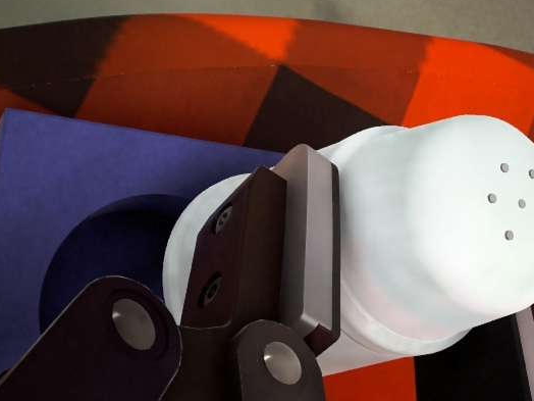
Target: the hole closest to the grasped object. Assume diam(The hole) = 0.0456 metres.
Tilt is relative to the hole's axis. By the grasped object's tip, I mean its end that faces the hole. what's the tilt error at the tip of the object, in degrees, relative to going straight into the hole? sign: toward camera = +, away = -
+8°
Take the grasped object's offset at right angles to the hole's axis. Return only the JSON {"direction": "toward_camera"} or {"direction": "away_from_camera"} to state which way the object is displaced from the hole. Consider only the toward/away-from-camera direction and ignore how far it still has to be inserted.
{"direction": "away_from_camera"}
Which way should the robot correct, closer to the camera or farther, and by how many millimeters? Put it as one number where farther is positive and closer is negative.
-19.2 mm
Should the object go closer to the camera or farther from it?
Closer
